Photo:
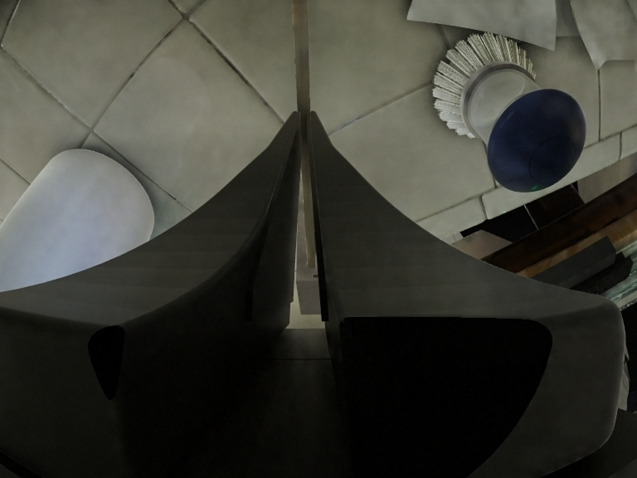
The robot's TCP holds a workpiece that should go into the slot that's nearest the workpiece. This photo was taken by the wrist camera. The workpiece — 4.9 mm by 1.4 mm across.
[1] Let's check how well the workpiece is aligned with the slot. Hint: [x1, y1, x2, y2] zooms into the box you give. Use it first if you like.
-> [250, 210, 350, 310]
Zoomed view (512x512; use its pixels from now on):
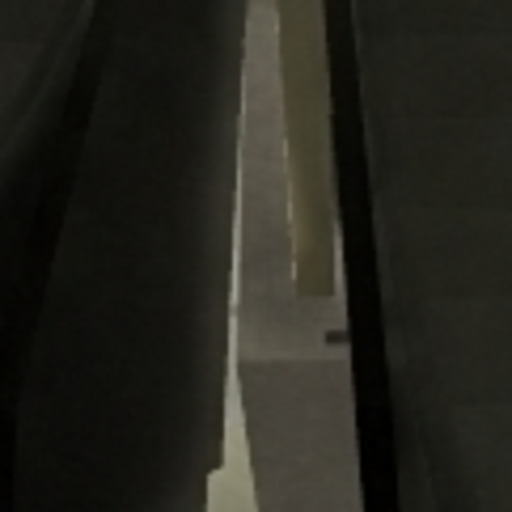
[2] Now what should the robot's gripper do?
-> Move the workpiece 3.6 mm right and 2.2 mm to the near side. Then push it straight in.
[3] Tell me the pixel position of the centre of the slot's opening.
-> (346, 337)
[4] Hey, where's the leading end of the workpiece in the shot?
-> (315, 292)
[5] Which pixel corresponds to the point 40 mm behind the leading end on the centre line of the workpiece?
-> (304, 78)
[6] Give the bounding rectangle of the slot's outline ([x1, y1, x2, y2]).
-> [324, 330, 368, 344]
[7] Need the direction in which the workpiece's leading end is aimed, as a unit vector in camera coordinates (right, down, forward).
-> [0.01, 0.62, 0.78]
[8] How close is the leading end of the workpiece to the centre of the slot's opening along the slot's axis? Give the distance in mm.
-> 7.1 mm
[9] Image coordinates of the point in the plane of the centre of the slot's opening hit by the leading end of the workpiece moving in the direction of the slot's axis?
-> (317, 324)
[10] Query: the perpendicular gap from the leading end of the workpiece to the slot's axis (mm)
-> 4.2 mm
